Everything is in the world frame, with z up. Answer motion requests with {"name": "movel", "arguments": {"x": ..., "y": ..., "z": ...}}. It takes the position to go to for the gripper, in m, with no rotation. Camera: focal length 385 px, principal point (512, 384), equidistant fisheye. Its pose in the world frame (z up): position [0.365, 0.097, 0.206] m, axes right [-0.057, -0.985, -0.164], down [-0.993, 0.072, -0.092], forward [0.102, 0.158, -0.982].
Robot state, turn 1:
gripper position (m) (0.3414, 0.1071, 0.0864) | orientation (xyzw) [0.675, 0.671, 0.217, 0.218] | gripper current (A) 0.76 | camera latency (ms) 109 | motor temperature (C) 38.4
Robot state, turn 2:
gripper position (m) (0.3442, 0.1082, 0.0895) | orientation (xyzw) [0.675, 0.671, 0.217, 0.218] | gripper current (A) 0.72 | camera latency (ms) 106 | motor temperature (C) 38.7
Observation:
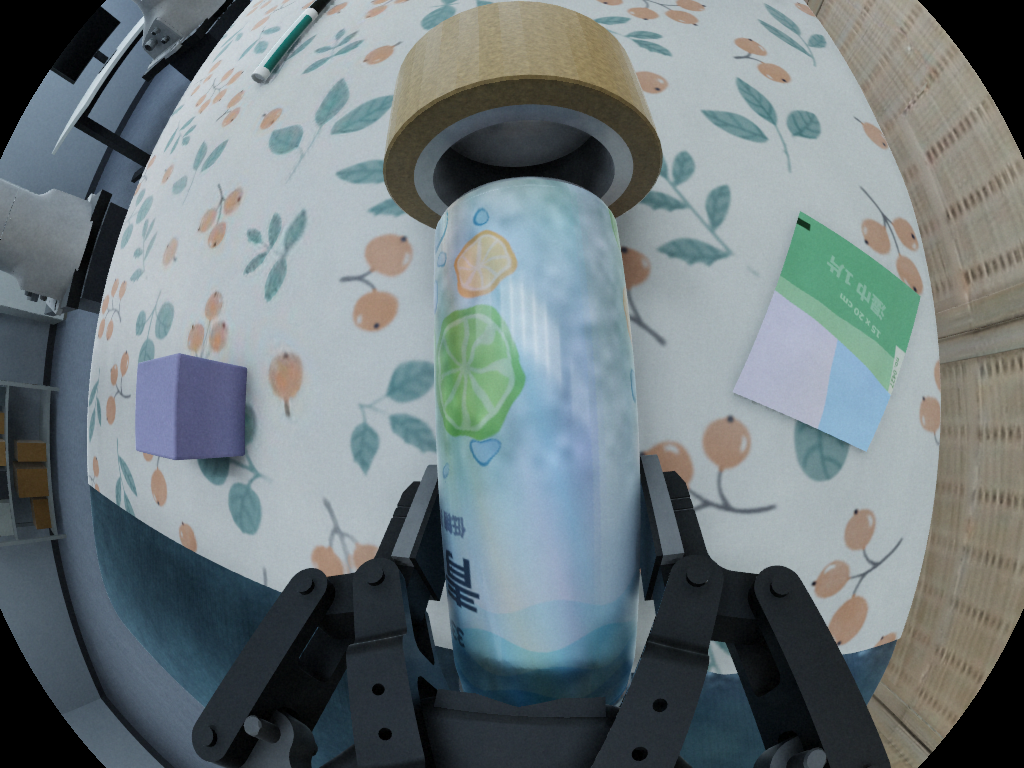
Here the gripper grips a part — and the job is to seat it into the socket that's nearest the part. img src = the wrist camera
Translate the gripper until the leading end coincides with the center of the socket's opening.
{"name": "movel", "arguments": {"x": 0.3563, "y": 0.1070, "z": 0.0940}}
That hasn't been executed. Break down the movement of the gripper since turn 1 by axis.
(0.0028, 0.0011, 0.0031)
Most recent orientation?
[0.675, 0.671, 0.217, 0.218]
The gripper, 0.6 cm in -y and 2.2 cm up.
{"name": "movel", "arguments": {"x": 0.3442, "y": 0.1022, "z": 0.1115}}
